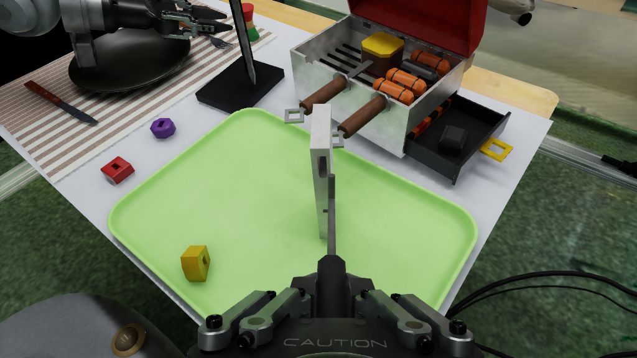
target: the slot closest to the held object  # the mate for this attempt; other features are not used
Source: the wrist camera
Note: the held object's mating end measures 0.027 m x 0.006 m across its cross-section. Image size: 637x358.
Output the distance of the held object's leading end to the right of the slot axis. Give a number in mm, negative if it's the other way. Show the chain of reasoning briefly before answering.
Leading end at (331, 187), slot at (322, 167)
Gap along the axis ≈ 14.3 mm
Pushed straight in, it lands at (331, 174)
Its miss has a component of 9.8 px to the right
Scale that way ≈ 1.14 px/mm
Offset = 9.8 / 1.14 = 8.6 mm
Answer: +8.6
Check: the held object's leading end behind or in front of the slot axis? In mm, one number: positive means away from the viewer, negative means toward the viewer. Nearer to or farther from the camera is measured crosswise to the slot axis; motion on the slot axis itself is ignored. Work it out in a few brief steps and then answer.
Leading end at (331, 187), slot at (322, 167)
Gap along the axis ≈ 14.3 mm
Pushed straight in, it lands at (331, 174)
Its miss has a component of 7.0 px away from the viewer
Scale that way ≈ 0.74 px/mm
Offset = 7.0 / 0.74 = 9.5 mm
Answer: +9.5
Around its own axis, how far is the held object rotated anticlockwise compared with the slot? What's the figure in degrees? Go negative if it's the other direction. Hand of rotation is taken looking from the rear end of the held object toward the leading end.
-1
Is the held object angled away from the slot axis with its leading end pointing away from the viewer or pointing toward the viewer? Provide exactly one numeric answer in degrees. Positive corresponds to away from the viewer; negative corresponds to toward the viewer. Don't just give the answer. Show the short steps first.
If it were straight, the held object would be seen about 52° from end-on
It's seen about 28° from end-on
Its rear end leans 52 - 28 = 24° toward the viewer, so its leading end points away from the viewer
Answer: +24
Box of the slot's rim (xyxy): [317, 156, 327, 178]
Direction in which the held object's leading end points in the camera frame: [0.03, -0.44, 0.90]
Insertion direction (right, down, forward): [0.04, -0.77, 0.63]
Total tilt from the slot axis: 25°
